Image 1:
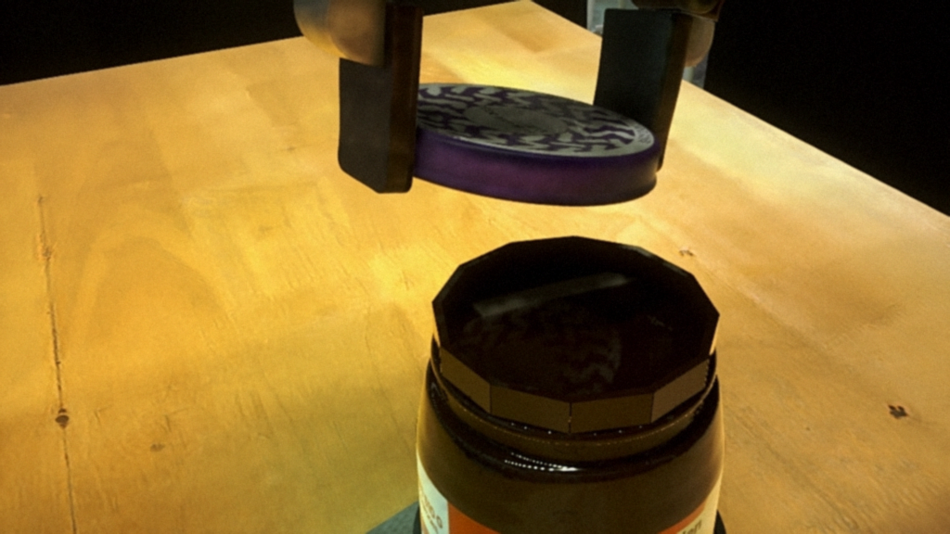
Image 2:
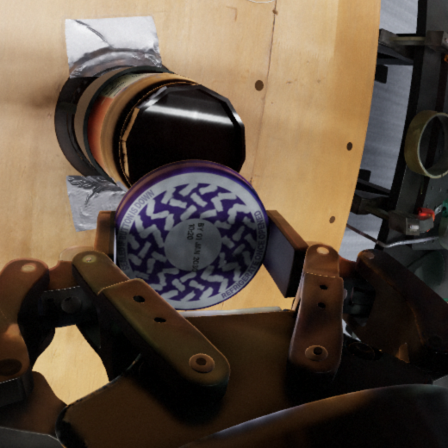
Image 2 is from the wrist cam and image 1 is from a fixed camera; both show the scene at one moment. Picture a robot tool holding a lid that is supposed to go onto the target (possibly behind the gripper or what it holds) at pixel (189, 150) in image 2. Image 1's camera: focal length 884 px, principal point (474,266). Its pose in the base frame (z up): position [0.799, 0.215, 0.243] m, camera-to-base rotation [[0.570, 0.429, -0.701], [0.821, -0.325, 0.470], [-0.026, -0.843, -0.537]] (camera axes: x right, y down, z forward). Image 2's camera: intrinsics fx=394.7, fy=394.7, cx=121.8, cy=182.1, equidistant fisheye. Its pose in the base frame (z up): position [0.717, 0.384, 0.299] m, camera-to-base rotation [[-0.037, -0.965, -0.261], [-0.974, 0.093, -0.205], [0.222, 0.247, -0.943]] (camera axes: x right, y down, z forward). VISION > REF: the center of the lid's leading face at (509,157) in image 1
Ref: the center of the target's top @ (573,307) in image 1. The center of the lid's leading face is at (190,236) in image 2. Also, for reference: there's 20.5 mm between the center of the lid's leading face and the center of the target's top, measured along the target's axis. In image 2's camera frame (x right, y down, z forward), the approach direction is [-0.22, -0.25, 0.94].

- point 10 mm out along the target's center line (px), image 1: (575,267)
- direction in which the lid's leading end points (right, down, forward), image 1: [-0.14, 0.92, 0.38]
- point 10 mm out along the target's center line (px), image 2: (198,154)
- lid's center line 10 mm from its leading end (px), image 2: (193,246)
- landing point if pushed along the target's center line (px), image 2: (173,220)
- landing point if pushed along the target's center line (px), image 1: (510,234)
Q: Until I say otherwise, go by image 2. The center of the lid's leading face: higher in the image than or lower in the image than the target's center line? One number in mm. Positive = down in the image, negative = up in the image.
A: 33
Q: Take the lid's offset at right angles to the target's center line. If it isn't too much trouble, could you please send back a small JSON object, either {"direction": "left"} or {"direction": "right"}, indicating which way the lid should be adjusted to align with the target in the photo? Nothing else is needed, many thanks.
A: {"direction": "right"}
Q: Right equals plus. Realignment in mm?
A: 6 mm
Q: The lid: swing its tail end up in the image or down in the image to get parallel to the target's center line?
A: up
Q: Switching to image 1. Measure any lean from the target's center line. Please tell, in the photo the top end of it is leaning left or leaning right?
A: right
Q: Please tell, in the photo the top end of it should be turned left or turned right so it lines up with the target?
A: left
